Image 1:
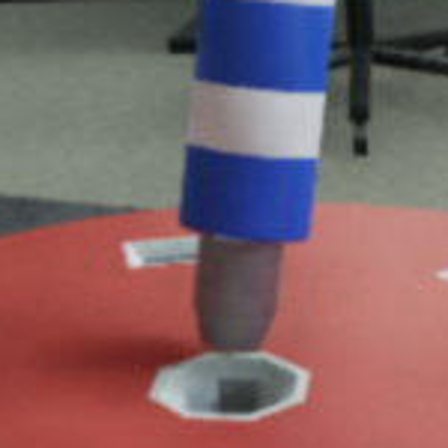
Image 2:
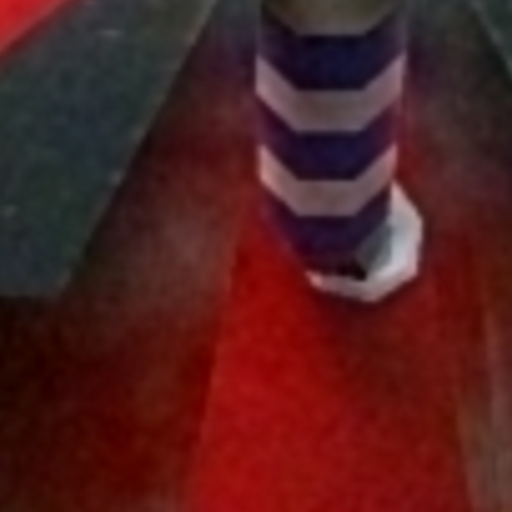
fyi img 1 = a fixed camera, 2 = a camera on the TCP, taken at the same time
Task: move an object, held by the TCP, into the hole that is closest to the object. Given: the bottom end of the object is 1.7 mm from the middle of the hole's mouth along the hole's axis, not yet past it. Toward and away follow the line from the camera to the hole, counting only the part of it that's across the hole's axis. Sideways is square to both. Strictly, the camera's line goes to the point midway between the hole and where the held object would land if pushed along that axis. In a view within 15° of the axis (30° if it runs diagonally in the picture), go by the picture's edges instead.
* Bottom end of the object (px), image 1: [230, 346]
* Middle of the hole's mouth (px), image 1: [229, 384]
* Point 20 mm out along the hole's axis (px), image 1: [212, 178]
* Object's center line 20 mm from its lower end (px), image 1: [252, 137]
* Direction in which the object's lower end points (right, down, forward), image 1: [-0.09, 0.99, 0.06]
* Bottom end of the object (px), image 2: [325, 249]
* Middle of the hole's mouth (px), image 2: [355, 229]
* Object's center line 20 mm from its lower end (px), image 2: [327, 146]
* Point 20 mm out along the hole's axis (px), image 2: [413, 131]
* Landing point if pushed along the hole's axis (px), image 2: [320, 256]
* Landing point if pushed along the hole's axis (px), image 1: [231, 362]

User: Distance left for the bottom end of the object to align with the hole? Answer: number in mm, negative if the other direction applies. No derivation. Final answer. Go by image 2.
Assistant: -2

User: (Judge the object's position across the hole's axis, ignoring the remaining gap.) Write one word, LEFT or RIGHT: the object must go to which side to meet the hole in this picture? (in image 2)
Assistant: RIGHT

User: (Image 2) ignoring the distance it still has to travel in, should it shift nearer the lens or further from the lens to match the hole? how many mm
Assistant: further from the lens, 5 mm

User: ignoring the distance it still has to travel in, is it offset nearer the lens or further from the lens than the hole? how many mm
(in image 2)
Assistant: nearer the lens, 5 mm

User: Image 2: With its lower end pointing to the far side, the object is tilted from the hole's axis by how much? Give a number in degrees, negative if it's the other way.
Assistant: 7

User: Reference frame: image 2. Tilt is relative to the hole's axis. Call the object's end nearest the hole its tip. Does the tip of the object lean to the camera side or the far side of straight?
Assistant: It leans to the far side, by 7°.

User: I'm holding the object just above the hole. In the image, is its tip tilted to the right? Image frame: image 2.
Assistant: Yes
